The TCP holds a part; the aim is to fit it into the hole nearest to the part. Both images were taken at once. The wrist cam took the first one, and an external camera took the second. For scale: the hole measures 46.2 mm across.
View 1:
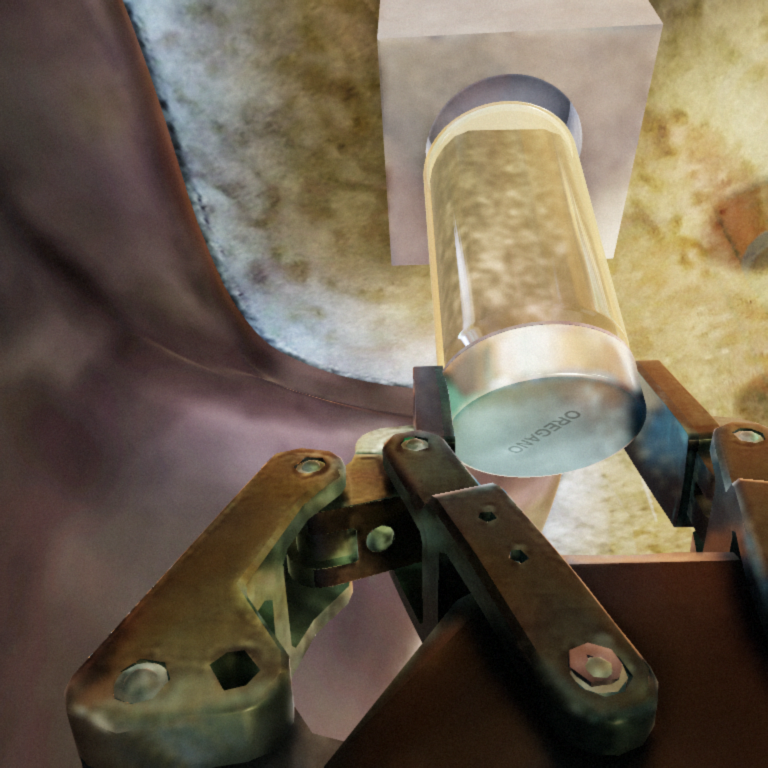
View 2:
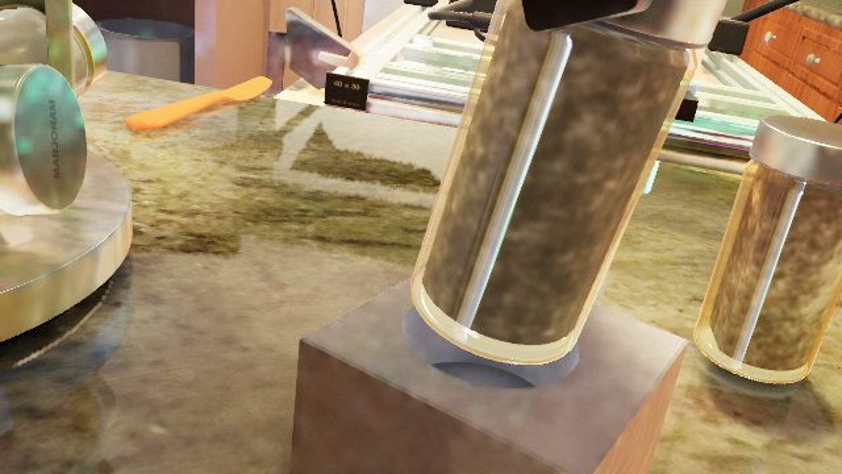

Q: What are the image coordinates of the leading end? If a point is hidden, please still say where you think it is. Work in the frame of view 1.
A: (498, 163)

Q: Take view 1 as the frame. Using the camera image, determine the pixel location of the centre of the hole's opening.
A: (503, 151)

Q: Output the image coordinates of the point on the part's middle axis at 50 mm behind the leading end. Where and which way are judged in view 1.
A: (519, 290)

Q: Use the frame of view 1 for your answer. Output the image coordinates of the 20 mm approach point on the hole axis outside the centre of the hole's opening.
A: (509, 187)

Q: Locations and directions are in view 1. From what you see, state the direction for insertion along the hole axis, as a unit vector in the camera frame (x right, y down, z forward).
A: [0.02, -0.73, 0.69]

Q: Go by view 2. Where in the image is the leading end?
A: (490, 315)

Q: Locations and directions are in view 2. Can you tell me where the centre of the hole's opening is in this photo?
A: (490, 335)

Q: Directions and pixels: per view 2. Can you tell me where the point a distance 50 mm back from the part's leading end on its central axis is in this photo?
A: (558, 134)

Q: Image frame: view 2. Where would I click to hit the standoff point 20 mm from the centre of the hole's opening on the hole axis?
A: (503, 267)

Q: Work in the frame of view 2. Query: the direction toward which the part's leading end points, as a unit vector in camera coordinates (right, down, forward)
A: [-0.26, 0.86, 0.44]

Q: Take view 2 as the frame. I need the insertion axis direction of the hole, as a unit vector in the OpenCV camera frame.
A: [-0.13, 0.91, 0.40]

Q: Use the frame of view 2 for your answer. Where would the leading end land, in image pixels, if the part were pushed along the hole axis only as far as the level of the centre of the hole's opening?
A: (486, 338)

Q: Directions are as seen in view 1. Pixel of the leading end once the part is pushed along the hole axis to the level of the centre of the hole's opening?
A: (496, 151)

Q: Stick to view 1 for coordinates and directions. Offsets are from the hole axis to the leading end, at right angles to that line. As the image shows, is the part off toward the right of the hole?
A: No

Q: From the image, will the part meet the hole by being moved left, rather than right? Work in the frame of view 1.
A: No

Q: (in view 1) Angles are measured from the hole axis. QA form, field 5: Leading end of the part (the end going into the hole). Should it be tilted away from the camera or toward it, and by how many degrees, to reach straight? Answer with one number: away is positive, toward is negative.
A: 9°
